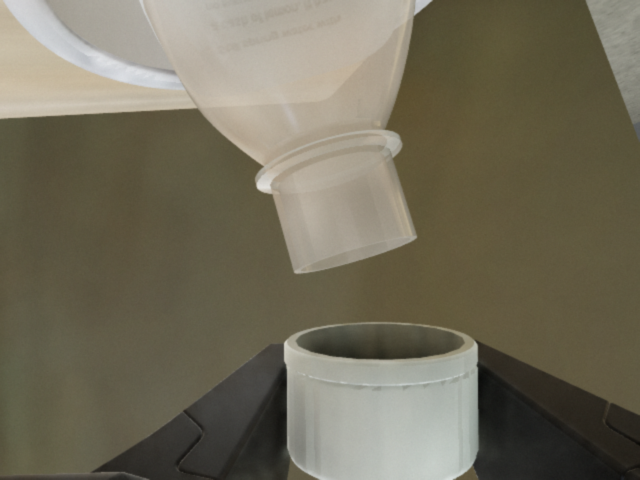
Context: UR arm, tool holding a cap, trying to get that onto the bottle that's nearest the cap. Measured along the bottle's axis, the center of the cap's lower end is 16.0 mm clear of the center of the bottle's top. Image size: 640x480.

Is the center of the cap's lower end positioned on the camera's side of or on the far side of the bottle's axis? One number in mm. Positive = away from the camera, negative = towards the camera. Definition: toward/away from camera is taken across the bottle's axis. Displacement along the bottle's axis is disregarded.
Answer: -11.1
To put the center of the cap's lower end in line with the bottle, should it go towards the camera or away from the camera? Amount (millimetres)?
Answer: 11.1 mm away
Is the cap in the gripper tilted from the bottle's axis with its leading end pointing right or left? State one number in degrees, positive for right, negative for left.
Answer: 15
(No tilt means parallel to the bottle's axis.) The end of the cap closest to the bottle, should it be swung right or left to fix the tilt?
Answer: It should be swung left.
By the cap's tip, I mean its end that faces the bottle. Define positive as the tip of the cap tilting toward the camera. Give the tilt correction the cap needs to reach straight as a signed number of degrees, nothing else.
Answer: -10
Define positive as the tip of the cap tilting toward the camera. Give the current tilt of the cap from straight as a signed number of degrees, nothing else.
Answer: 10
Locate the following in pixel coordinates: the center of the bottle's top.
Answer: (355, 255)
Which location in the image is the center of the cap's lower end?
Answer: (378, 339)
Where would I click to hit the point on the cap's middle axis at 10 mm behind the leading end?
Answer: (379, 396)
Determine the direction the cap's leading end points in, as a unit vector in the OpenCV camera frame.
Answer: [-0.02, -1.00, -0.03]
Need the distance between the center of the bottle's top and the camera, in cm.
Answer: 10.8 cm
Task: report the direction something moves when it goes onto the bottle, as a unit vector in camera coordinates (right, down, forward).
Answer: [-0.27, -0.95, 0.15]
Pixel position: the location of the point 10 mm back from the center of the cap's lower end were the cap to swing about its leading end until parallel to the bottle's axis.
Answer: (395, 397)
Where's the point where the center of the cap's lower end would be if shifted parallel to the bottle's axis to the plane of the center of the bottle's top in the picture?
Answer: (352, 249)
